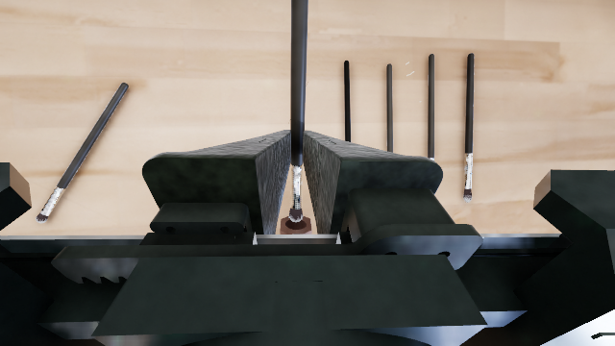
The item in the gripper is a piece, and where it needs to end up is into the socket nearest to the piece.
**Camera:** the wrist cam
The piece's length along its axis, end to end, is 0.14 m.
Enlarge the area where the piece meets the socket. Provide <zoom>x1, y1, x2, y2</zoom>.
<zoom>240, 150, 340, 250</zoom>
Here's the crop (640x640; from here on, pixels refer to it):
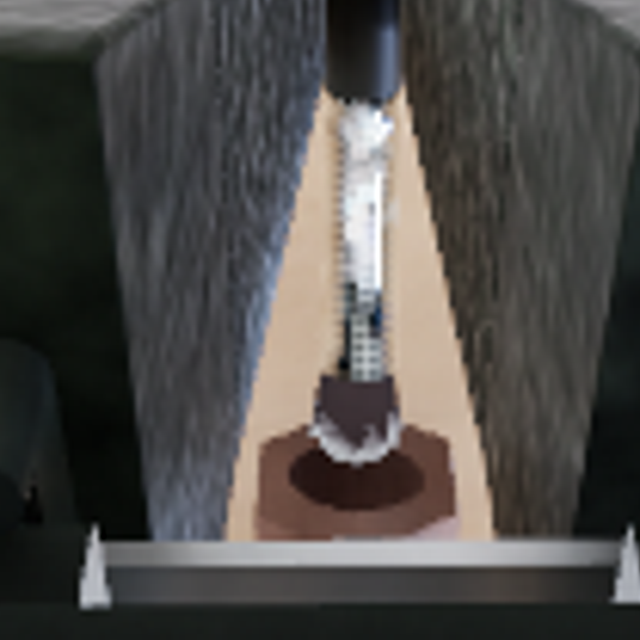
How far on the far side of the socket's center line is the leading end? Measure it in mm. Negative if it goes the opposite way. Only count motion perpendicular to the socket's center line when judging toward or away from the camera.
0.6
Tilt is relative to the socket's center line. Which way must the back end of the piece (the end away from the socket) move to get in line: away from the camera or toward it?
Away from the camera
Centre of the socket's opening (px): (356, 476)
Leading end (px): (357, 459)
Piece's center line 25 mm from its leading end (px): (360, 302)
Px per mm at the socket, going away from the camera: 5.7
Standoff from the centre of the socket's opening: 2.0 mm
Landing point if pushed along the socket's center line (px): (357, 473)
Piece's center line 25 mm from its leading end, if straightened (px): (359, 280)
